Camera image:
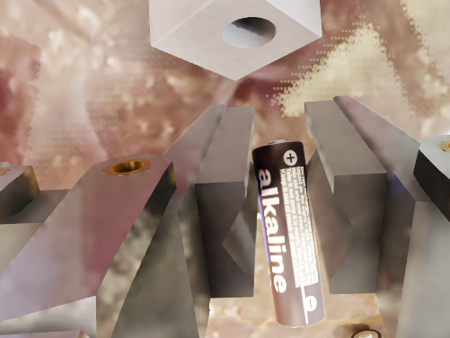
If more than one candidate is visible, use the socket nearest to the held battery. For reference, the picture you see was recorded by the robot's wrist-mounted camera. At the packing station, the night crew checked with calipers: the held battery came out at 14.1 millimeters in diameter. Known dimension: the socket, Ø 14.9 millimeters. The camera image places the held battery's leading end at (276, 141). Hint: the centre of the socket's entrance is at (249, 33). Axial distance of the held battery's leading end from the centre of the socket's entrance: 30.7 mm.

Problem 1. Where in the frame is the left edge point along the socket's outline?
(222, 36)

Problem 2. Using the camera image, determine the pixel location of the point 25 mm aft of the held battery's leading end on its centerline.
(288, 231)

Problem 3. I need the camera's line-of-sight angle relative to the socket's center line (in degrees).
59

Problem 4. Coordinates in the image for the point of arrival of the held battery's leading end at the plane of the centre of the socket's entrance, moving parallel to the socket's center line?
(269, 33)

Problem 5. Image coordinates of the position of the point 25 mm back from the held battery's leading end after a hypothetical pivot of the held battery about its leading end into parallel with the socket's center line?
(281, 232)

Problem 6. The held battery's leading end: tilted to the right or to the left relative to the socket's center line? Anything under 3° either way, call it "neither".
left

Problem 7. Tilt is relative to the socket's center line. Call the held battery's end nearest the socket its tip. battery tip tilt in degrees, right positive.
-5

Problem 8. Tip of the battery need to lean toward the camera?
No

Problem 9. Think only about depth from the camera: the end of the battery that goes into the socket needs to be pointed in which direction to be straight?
Away from the camera

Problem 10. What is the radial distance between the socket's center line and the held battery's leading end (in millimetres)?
5.5
